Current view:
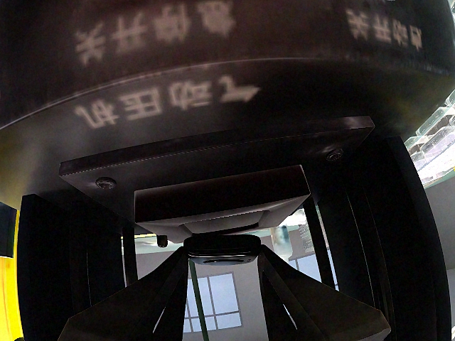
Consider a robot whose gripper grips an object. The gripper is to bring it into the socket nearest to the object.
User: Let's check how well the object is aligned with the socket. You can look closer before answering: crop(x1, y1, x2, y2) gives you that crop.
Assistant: crop(130, 141, 330, 341)
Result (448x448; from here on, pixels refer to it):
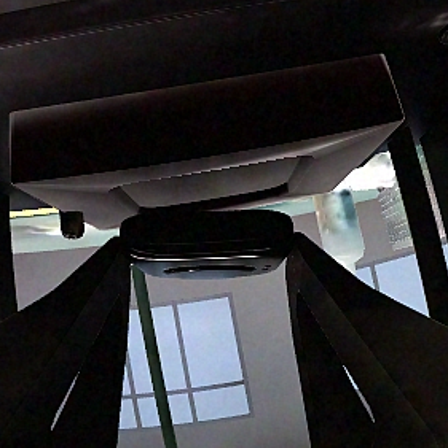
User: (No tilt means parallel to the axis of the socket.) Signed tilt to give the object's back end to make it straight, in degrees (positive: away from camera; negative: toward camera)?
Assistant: +5°
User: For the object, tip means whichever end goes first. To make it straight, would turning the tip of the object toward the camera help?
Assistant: Yes
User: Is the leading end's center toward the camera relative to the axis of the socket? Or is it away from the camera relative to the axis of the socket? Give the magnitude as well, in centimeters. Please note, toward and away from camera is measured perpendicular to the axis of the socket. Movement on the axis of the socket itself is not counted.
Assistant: Can't tell exactly from this view: probably between 0.70 cm toward and 0.30 cm away. I'd look again from closer, or from another side.
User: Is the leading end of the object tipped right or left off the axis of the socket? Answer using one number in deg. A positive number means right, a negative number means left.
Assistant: 7
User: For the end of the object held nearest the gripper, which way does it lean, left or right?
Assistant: left
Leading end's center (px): [208, 230]
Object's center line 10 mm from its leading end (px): [209, 269]
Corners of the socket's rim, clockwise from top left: [99, 187], [321, 150], [291, 195], [140, 220]
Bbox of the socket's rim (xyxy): [99, 150, 321, 220]
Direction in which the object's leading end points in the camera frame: [-0.04, -0.86, 0.51]
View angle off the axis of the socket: 79°
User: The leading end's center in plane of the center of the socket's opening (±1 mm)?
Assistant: No
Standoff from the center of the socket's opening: 0.97 cm
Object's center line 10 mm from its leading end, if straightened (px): [214, 269]
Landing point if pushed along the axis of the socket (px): [201, 193]
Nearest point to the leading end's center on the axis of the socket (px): [220, 229]
